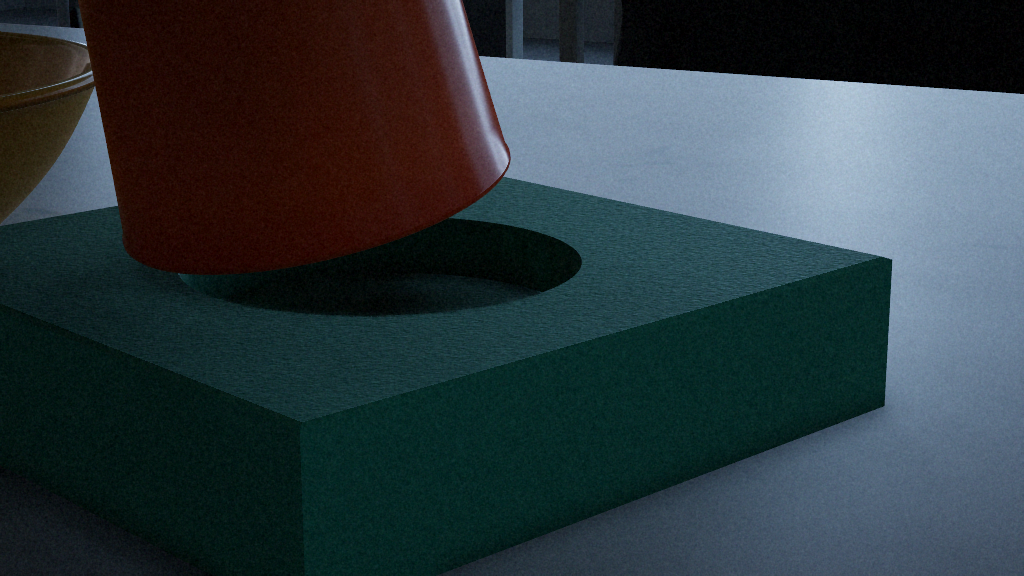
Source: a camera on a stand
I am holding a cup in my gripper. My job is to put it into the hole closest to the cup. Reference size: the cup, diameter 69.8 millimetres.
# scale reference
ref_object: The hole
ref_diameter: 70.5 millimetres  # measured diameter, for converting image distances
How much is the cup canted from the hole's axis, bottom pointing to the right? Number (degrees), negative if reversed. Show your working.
Bottom at (318, 198)
30 mm back along its center line: (278, 35)
If it were straight, that would be at (313, 28)
The difference has a component of 34.5 px to the left
At about 5.84 px/mm, that's 34.5 / 5.84 = 5.9 mm
Its top leans asin(5.9 / 30) = 11° that way, so its bottom points to the right
Final answer: 11

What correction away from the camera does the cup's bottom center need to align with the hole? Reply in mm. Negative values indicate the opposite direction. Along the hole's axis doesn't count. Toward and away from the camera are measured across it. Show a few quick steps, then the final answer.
Bottom at (318, 198), hole at (381, 260)
Gap along the axis ≈ 10.0 mm
Pushed straight in, it lands at (320, 252)
Its miss has a component of 9.2 px further from the camera
Scale that way ≈ 1.36 px/mm
Offset = 9.2 / 1.36 = 6.8 mm
Final answer: -6.8

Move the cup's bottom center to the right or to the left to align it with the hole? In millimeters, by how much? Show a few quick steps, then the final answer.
Bottom at (318, 198), hole at (381, 260)
Gap along the axis ≈ 10.0 mm
Pushed straight in, it lands at (320, 252)
Its miss has a component of 60.8 px to the left
Scale that way ≈ 5.66 px/mm
Offset = 60.8 / 5.66 = 10.7 mm
Final answer: 10.7 mm right

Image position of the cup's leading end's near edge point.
(321, 264)

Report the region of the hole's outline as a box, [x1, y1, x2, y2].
[178, 216, 581, 315]

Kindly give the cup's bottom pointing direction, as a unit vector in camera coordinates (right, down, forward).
[0.19, 0.91, 0.36]
